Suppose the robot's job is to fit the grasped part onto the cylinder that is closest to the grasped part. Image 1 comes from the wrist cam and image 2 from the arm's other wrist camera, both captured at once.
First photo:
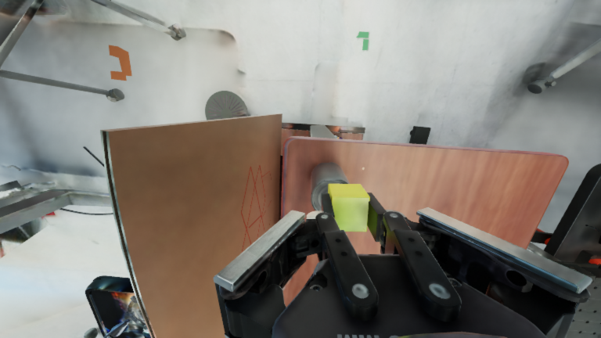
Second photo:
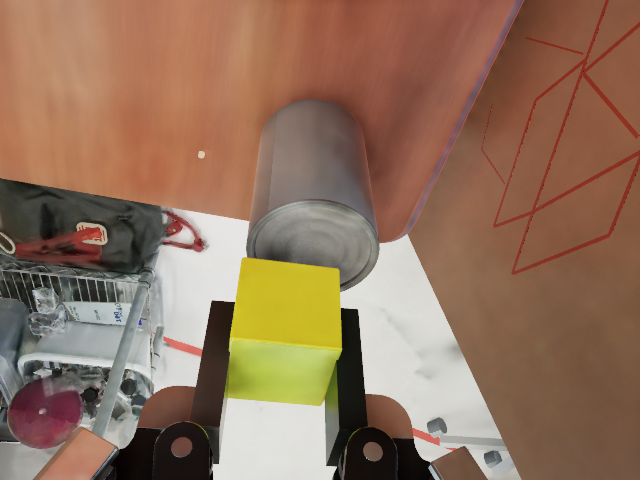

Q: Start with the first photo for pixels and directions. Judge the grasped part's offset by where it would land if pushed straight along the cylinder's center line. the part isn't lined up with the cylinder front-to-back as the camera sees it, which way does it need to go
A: back, away from the camera
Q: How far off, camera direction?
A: 4 mm too close to the camera.
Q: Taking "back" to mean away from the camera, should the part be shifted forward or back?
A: back
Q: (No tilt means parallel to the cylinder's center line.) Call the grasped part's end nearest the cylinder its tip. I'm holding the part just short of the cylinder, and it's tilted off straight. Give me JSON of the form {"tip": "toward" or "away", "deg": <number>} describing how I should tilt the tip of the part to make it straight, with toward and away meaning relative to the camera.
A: {"tip": "toward", "deg": 2}
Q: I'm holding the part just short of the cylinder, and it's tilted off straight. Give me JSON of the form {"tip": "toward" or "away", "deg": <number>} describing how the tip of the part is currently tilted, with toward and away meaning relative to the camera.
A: {"tip": "away", "deg": 2}
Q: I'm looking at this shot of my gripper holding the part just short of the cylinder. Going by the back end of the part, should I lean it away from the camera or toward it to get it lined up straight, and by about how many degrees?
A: Away from the camera, 2°
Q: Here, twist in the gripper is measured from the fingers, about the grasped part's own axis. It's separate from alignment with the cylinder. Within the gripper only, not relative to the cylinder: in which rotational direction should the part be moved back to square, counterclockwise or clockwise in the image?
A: Counterclockwise
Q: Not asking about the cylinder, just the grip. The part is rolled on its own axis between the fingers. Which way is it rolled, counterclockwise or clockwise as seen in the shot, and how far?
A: Clockwise, 2°
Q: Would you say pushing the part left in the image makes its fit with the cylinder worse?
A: No
